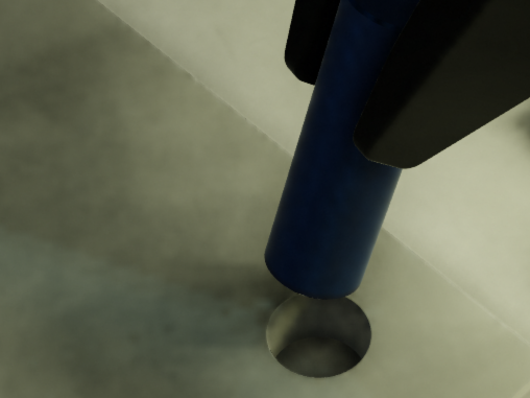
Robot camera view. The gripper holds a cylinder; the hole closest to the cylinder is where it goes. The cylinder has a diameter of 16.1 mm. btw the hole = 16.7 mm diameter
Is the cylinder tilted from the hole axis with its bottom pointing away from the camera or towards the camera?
Towards
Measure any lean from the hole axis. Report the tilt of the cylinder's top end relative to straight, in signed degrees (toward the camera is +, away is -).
-14°
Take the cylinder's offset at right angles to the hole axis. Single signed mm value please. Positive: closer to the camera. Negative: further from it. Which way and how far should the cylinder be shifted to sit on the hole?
6.1
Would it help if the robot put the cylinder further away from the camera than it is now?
No
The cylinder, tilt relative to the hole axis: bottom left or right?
Left
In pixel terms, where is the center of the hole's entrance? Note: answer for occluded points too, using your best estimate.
(318, 332)
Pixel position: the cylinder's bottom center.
(313, 267)
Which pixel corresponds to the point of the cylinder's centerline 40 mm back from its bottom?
(383, 56)
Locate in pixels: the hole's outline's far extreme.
(319, 290)
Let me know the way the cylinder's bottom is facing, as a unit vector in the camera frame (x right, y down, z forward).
[-0.29, 0.73, 0.62]
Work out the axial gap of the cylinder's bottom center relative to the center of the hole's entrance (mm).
9.6 mm
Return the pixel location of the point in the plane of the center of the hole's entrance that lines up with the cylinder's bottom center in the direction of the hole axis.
(312, 301)
